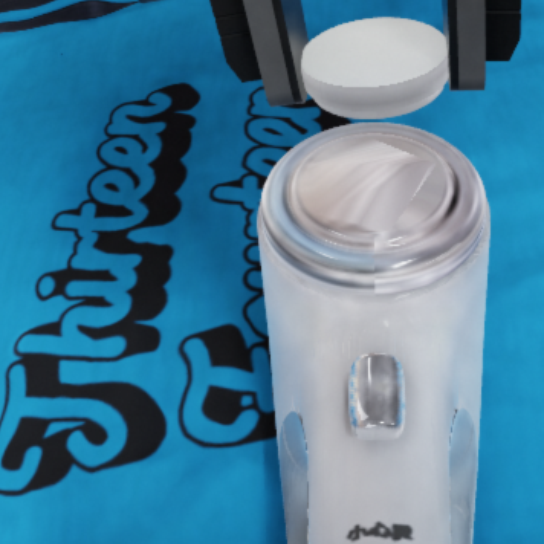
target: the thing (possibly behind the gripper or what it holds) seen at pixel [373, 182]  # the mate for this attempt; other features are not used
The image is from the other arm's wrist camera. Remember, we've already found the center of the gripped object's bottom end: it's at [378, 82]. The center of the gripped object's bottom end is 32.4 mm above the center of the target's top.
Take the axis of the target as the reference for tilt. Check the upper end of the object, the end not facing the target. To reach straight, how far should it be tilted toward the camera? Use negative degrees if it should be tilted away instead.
4.3°
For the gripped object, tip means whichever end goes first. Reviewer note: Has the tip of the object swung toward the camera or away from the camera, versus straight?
The tip has swung 4.3° toward the camera.
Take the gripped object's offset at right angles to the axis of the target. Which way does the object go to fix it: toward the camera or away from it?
Away from the camera, 2.8 mm.
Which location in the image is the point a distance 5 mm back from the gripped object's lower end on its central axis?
[375, 62]
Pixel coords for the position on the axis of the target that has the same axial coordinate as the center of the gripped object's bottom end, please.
[371, 75]
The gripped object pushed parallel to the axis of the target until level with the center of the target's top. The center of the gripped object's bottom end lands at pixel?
[379, 190]
